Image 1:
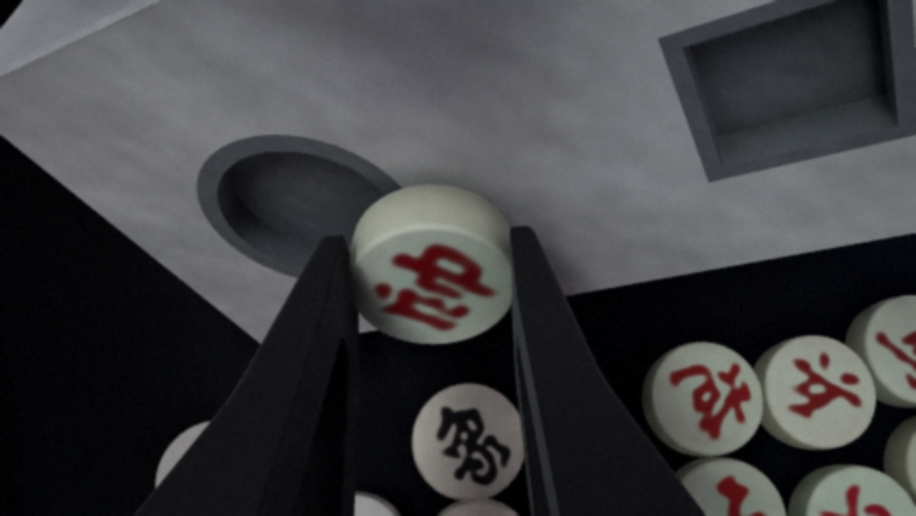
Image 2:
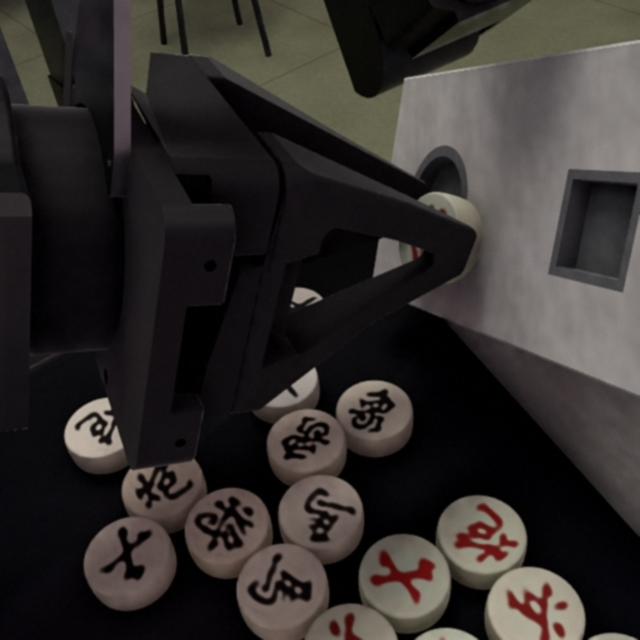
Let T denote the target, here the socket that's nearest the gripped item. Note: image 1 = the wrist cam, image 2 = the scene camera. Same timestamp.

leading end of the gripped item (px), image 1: (433, 245)
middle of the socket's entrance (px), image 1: (309, 218)
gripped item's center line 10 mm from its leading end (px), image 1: (432, 288)
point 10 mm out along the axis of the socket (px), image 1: (294, 265)
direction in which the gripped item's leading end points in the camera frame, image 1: [-0.01, -0.68, 0.73]
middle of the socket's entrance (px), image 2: (435, 204)
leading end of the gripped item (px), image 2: (451, 241)
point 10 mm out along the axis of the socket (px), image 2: (408, 200)
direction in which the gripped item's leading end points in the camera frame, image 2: [0.82, 0.12, 0.57]
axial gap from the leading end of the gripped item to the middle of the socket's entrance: 2.9 mm
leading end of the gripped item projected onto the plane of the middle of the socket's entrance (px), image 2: (459, 242)
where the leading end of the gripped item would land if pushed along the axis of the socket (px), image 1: (435, 232)
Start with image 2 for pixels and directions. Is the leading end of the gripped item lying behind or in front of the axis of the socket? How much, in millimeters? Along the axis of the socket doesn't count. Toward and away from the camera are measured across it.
in front, 18.6 mm
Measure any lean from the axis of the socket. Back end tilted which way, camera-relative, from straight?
Toward the camera.
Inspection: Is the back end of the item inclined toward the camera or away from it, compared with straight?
The back end is inclined 11.4° toward the camera.
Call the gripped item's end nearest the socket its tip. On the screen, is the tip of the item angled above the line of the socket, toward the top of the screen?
No
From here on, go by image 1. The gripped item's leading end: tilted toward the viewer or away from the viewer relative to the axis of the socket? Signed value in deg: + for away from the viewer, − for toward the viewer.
11.5
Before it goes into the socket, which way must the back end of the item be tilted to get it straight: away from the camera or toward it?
The back end must be tilted 11.5° away from the camera.
